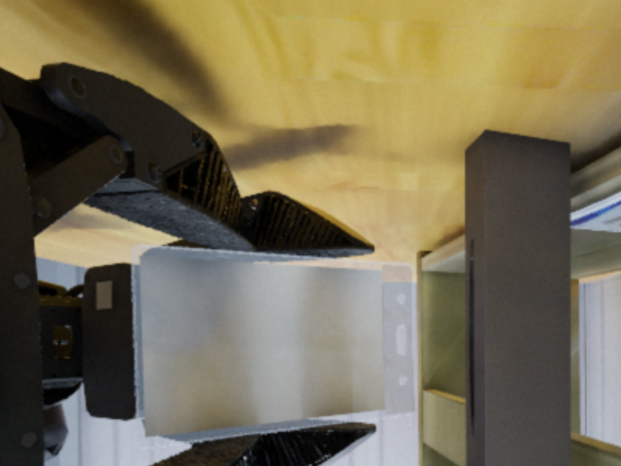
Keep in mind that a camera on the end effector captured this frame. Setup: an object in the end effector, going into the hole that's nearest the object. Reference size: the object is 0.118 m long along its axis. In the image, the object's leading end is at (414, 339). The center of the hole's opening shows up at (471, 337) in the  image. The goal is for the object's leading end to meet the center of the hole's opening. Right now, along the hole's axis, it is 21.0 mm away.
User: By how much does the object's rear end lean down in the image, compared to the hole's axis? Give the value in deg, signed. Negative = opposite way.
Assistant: 1
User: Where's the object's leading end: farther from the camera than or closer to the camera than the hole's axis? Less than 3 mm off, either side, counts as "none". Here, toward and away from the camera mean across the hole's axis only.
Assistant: Farther
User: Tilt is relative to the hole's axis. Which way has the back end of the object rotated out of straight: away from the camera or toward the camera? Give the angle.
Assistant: Toward the camera, 12°
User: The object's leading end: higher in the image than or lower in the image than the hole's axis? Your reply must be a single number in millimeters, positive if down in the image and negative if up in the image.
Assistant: 0.7
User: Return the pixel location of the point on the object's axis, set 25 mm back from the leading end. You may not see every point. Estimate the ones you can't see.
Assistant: (368, 340)
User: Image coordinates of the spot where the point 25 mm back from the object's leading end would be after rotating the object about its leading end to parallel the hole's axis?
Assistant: (365, 339)
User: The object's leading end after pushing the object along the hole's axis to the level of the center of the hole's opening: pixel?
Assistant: (453, 339)
